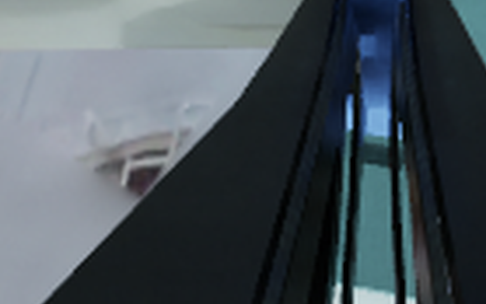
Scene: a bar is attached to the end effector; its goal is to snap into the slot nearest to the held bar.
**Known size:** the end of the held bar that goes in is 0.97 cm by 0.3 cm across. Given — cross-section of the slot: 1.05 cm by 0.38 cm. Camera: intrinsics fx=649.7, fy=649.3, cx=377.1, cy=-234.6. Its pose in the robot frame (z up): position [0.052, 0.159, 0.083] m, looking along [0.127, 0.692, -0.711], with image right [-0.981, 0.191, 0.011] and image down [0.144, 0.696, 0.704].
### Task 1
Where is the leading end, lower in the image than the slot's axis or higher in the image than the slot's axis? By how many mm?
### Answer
Lower, 2.8 mm

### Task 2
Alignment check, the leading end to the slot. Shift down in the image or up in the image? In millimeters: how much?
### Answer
Up, 2.8 mm

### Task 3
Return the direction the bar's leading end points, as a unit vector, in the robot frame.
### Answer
[0.18, 0.98, 0.12]

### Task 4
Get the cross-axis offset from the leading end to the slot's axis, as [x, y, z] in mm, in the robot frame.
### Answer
[-0.5, 0.1, -2.8]

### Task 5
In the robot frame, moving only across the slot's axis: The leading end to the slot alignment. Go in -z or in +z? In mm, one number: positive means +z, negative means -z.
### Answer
-2.8

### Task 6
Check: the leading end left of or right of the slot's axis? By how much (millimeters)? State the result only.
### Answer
Left, 0.5 mm

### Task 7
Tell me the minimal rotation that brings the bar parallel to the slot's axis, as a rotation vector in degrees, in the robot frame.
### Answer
[-7, 1, -1]

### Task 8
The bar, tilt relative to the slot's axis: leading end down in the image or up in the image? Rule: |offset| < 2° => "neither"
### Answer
Down

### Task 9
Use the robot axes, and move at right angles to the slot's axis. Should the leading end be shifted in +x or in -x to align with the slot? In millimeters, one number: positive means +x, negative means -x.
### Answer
-0.5

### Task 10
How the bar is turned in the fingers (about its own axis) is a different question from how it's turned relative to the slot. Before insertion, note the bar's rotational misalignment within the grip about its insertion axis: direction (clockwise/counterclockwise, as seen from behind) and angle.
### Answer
Clockwise, 9°

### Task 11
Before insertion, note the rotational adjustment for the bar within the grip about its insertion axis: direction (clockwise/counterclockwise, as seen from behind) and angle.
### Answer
Counterclockwise, 9°
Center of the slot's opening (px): (378, 154)
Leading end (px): (375, 126)
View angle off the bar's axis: 23°
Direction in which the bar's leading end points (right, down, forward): [0.01, 0.79, 0.61]
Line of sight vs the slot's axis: 14°
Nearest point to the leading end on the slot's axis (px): (378, 108)
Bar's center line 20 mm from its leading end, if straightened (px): (375, 82)
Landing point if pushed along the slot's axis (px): (376, 170)
